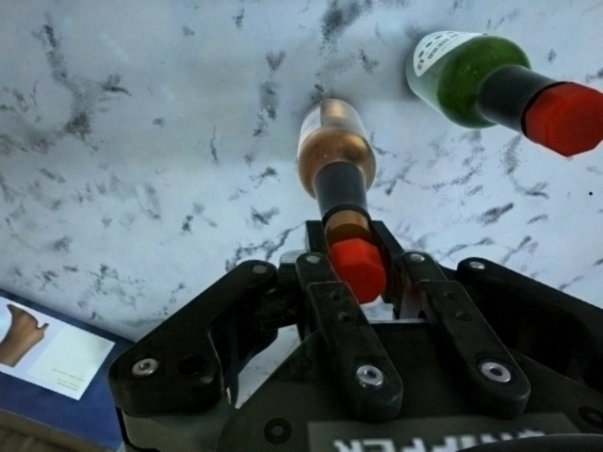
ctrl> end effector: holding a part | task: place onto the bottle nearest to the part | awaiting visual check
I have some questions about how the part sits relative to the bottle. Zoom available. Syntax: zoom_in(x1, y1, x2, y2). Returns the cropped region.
zoom_in(310, 200, 410, 300)
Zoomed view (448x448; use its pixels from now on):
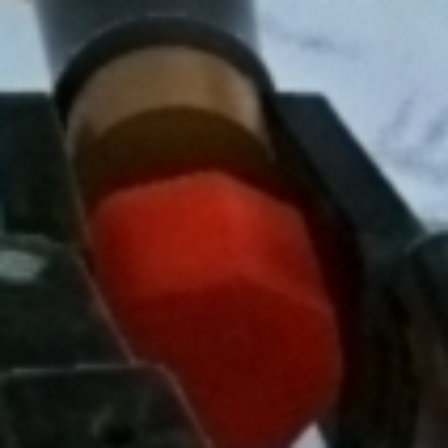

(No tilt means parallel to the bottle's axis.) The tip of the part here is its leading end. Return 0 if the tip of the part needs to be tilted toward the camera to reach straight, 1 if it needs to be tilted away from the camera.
1

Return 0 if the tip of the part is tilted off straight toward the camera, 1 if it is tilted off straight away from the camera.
0

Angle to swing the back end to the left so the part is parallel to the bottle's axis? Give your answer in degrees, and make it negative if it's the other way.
6

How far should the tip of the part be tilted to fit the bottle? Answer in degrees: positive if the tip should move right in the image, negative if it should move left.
+6°

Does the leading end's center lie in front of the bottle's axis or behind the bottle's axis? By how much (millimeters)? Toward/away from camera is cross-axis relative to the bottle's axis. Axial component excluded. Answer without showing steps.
Behind, 2.3 mm

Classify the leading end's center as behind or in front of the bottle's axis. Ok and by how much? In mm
Behind, 2.3 mm

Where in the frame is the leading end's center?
(183, 277)

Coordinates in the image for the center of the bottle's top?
(175, 193)

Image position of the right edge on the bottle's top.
(279, 180)

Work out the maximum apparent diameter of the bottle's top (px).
207 px

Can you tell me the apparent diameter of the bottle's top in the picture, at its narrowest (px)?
169 px

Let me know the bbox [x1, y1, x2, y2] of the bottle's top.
[72, 106, 279, 276]

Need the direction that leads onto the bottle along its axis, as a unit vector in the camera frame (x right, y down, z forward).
[0.04, -0.50, 0.86]

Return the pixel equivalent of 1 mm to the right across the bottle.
10.3

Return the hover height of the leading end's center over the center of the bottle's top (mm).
10.9 mm

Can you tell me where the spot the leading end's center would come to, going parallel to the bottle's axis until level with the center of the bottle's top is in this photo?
(174, 213)
